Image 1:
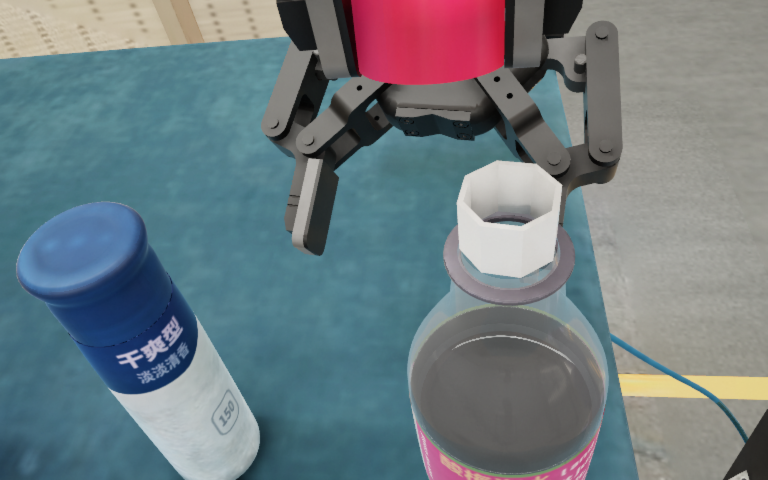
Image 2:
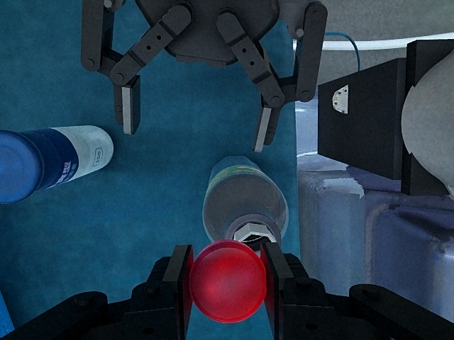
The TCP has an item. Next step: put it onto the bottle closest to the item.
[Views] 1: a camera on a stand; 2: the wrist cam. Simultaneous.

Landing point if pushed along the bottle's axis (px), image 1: (441, 184)

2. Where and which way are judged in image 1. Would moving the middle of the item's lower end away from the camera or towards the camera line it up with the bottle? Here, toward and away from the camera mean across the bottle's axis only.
Towards

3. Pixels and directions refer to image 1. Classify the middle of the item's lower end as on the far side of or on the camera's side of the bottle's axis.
Far side
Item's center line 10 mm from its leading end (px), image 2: (227, 278)
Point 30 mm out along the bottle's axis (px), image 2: (263, 278)
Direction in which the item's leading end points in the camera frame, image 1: [0.09, 0.85, 0.51]
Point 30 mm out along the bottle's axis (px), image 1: (512, 81)
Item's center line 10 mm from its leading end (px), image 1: (429, 9)

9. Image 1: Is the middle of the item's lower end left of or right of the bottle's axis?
Left

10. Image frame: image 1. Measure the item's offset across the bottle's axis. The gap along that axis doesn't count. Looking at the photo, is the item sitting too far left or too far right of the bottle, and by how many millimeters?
Too far left, 15.7 mm
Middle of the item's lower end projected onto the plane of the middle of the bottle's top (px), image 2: (225, 247)

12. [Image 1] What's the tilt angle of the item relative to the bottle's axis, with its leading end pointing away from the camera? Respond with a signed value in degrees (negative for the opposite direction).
-15

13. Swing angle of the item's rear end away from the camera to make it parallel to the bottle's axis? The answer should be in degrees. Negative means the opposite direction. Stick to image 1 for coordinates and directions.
-15
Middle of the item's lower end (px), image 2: (227, 274)
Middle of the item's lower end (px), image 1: (432, 61)
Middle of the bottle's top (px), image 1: (509, 193)
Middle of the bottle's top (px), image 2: (256, 253)

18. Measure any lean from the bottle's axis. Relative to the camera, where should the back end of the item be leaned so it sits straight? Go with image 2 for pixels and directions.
Away from the camera

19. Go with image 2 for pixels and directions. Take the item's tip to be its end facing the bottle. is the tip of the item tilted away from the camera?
yes
